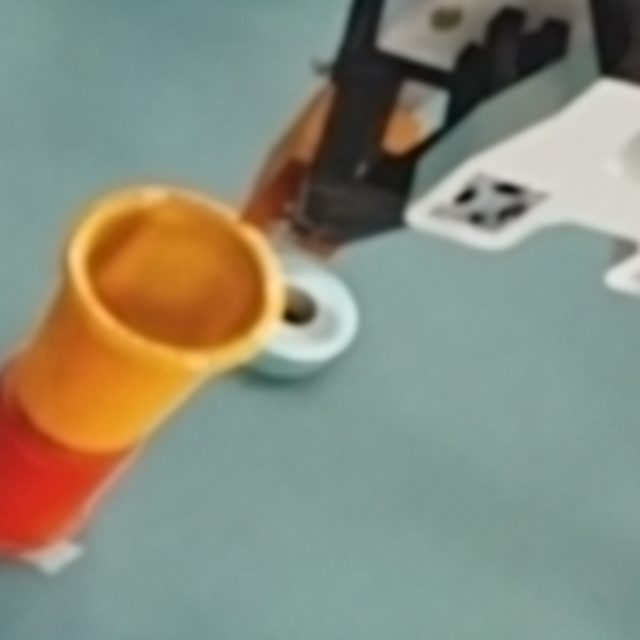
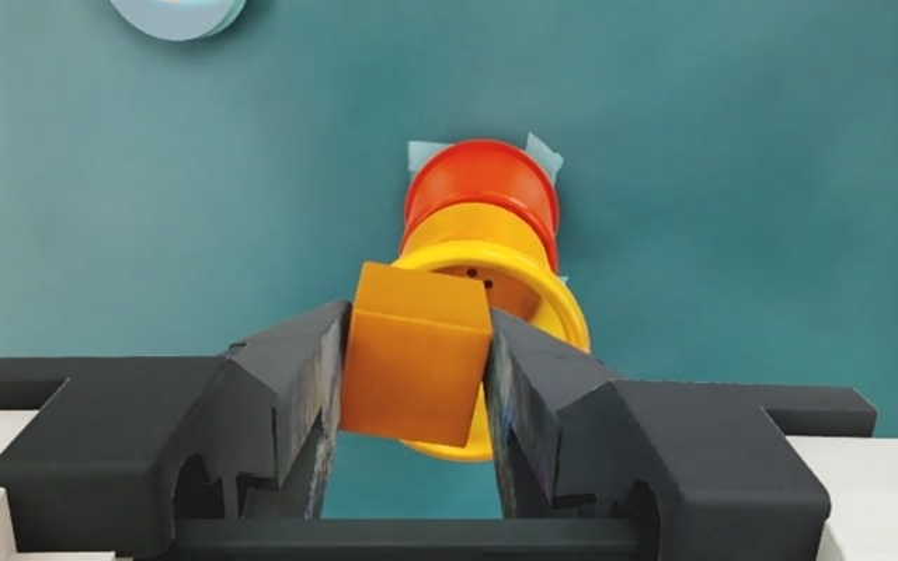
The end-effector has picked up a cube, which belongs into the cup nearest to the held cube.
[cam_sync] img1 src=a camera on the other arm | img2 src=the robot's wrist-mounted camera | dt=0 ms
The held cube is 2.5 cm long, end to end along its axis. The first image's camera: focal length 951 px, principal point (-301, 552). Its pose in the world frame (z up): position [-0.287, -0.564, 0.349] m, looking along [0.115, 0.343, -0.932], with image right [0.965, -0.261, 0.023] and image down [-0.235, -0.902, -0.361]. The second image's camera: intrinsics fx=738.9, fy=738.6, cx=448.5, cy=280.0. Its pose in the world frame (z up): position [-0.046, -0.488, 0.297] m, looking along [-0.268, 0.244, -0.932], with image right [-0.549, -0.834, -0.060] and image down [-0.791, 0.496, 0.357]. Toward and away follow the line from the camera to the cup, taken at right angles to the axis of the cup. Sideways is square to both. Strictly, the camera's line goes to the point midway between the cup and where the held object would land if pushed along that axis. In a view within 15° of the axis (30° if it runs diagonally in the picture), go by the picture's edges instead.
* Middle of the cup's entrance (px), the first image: (174, 271)
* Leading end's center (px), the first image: (296, 207)
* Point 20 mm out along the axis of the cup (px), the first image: (212, 221)
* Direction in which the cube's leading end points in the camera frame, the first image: [0.01, 0.29, 0.96]
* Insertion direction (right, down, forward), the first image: [-0.02, 0.36, 0.93]
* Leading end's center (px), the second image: (414, 324)
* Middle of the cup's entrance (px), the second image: (466, 362)
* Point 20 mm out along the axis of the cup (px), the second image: (463, 404)
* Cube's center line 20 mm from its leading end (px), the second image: (412, 370)
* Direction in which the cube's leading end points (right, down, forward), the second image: [-0.02, -0.36, 0.93]
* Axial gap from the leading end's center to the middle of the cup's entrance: 21 mm
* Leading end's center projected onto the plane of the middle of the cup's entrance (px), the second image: (423, 287)
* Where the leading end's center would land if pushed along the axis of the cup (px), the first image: (249, 261)

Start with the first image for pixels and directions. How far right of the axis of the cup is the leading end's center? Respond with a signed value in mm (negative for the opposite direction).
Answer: 14

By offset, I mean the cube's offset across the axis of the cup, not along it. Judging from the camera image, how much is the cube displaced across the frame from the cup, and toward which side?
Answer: 14 mm toward the right

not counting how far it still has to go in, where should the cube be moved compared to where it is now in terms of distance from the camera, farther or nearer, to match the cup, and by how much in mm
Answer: nearer, 17 mm

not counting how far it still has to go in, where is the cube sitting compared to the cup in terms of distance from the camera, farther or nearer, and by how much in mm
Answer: farther, 17 mm

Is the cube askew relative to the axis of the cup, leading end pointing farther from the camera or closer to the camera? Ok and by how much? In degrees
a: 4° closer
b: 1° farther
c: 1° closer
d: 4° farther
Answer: d

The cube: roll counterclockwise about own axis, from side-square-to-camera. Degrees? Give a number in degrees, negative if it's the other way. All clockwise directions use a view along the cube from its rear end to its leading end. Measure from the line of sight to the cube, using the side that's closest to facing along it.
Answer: 15
